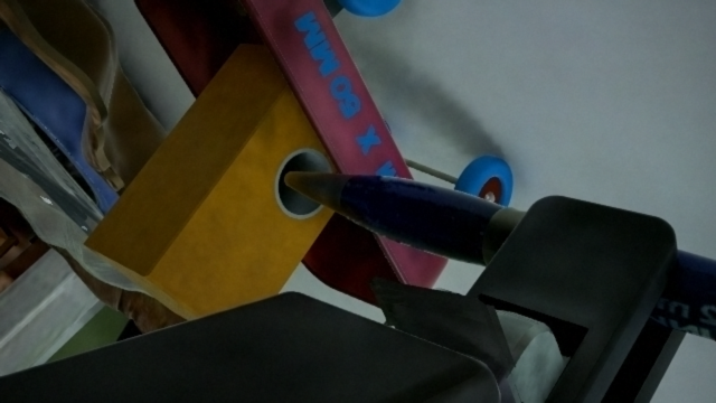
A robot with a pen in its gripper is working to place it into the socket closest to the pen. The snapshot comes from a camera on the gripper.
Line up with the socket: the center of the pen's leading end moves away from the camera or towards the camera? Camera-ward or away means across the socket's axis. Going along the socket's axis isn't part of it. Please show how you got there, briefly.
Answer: Leading end at (288, 178), socket at (304, 183)
Gap along the axis ≈ 5.9 mm
Pushed straight in, it lands at (271, 173)
Its miss has a component of 34.4 px towards the camera
Scale that way ≈ 3.82 px/mm
Offset = 34.4 / 3.82 = 9.0 mm
=> Away
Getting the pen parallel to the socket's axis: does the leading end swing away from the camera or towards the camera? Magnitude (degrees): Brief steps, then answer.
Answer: If it were straight, the pen would be seen about 37° from end-on
It's seen about 45° from end-on
Its rear end leans 45 - 37 = 8° away from the camera, so its leading end points towards the camera
=> Away, 8°
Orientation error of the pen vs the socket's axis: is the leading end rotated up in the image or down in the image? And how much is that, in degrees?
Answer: 0°
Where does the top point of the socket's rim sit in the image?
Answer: (312, 153)
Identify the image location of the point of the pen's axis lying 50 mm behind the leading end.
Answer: (495, 236)
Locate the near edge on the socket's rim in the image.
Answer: (279, 177)
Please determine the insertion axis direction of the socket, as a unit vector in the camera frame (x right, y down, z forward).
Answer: [-0.64, -0.18, 0.75]
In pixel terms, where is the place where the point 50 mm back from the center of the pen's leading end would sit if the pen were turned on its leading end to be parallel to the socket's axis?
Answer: (472, 227)
